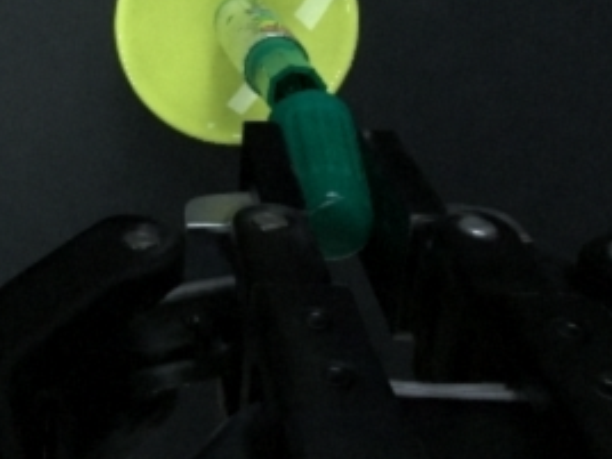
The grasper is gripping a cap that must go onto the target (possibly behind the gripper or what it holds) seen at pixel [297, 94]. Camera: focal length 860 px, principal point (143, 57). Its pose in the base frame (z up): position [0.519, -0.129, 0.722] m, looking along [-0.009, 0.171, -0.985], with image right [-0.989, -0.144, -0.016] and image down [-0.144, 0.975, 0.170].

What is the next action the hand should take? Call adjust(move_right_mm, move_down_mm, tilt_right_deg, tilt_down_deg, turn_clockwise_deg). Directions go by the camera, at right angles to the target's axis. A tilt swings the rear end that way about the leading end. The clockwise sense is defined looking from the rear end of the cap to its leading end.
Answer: adjust(-1.4, -5.0, 2, -19, 0)

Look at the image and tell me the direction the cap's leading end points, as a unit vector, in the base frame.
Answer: [0.02, -0.33, -0.94]

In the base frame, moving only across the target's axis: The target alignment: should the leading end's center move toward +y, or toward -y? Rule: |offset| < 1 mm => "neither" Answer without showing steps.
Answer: -y

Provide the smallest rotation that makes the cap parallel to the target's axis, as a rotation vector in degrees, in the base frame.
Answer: [19, 1, 0]

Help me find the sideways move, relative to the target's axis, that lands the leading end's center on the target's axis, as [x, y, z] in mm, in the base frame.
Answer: [2.1, -4.7, 0.0]

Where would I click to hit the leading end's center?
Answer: (308, 125)

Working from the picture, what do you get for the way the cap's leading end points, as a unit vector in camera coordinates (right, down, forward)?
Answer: [0.04, -0.49, 0.87]

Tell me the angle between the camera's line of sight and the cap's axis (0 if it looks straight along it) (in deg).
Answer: 34°

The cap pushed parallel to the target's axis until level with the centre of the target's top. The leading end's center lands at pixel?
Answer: (303, 118)
